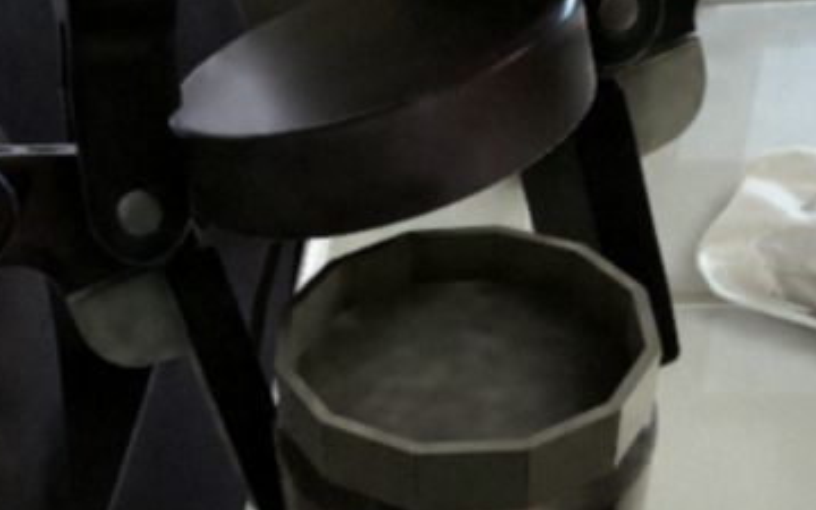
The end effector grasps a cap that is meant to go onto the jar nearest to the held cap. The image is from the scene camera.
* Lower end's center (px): (388, 136)
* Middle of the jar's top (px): (461, 327)
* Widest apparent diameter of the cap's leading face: 415 px
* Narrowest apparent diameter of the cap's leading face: 154 px
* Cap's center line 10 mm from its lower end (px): (364, 49)
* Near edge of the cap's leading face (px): (380, 229)
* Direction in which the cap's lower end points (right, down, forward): [0.33, 0.76, 0.57]
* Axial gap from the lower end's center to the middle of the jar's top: 9.6 mm
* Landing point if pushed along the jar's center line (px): (391, 213)

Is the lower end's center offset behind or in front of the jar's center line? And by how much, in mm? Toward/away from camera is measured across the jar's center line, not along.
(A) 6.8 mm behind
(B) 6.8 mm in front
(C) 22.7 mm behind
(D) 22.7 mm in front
C

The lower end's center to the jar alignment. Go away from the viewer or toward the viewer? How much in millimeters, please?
22.7 mm toward

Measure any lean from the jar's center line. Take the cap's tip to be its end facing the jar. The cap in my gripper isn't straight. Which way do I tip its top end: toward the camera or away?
Toward the camera.

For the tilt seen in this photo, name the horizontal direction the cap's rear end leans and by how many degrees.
Left, 13°
